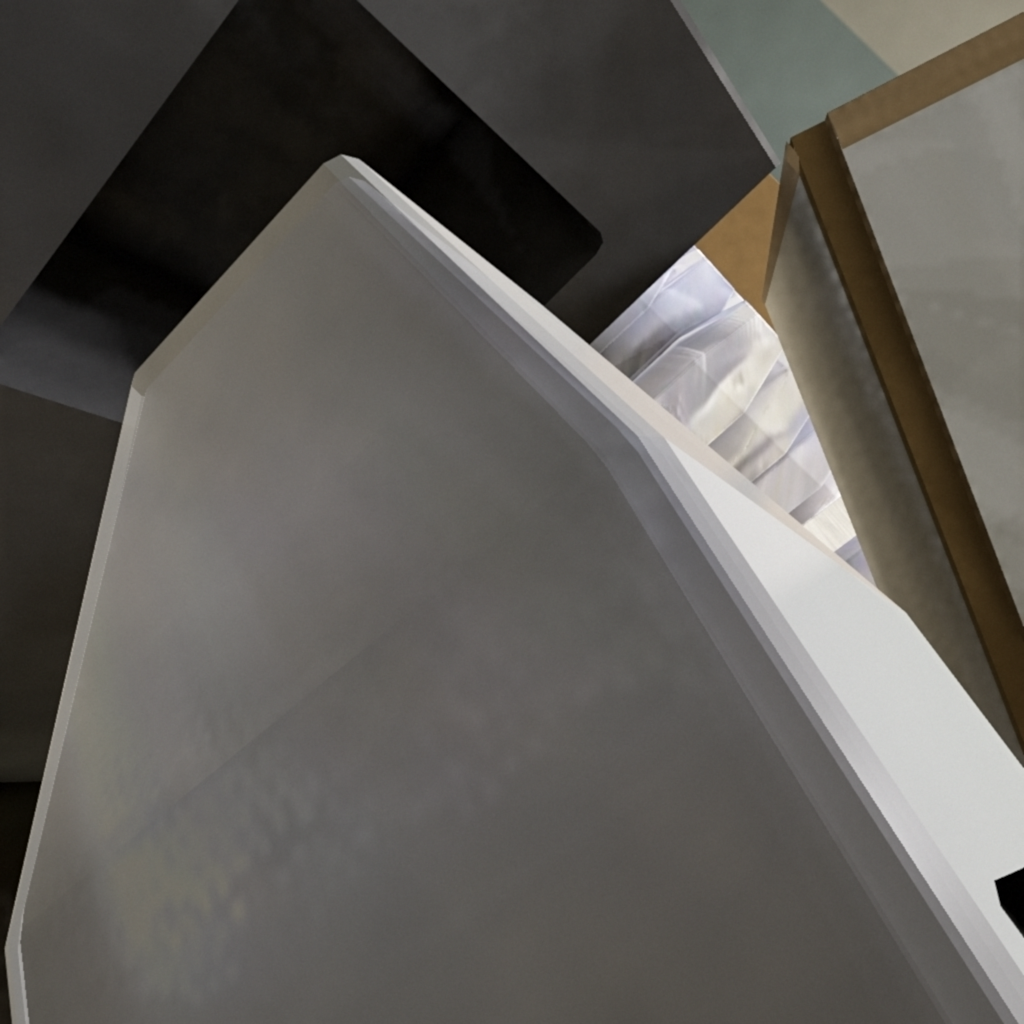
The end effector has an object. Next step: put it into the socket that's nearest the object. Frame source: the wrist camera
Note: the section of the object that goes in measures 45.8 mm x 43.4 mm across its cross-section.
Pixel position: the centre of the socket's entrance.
[329, 298]

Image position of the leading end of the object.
[353, 346]

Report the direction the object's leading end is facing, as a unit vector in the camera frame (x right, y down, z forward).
[-0.39, -0.76, 0.51]

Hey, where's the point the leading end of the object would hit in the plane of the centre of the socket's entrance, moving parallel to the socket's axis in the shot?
[332, 305]

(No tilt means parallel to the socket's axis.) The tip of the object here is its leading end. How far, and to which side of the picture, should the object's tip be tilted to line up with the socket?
3° to the left

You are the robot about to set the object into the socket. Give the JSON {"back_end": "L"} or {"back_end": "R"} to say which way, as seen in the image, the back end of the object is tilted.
{"back_end": "L"}

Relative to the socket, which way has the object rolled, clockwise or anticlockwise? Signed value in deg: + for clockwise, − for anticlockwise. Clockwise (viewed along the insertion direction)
1

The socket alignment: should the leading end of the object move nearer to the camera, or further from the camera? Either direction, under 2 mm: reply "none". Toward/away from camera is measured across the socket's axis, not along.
none
